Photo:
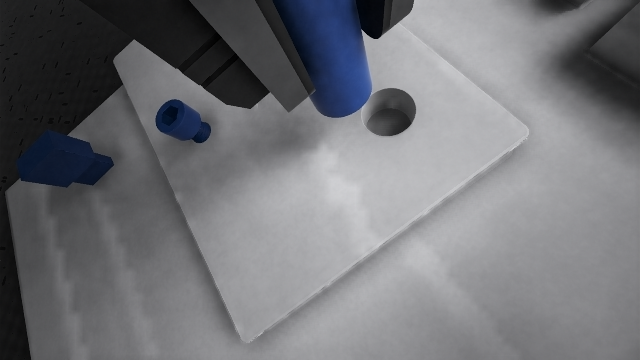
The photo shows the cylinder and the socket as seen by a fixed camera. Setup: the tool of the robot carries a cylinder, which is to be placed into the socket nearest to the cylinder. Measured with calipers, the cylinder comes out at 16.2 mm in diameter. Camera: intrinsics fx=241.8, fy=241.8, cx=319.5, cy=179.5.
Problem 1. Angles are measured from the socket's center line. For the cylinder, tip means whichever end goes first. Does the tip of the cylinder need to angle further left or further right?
Further left
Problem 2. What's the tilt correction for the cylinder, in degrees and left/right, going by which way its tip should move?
3° left
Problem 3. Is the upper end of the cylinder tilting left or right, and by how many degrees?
Left, 3 degrees
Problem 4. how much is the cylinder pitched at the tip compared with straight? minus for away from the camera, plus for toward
+6°
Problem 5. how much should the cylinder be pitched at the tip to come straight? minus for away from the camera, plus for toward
-6°
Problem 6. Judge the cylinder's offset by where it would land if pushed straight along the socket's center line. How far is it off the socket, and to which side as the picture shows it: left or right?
12 mm to the left
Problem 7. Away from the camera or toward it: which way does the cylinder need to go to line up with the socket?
away
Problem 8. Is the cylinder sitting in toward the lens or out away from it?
in
